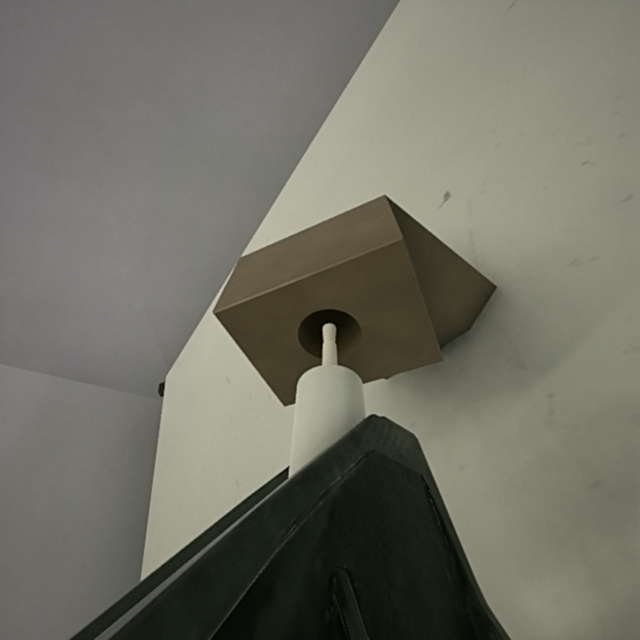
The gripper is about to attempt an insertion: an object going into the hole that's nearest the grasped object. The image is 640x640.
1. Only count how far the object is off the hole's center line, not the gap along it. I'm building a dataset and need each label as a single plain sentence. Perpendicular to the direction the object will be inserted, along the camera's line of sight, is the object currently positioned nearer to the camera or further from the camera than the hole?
It is positioned nearer to the camera.
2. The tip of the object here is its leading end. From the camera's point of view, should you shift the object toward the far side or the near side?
The far side
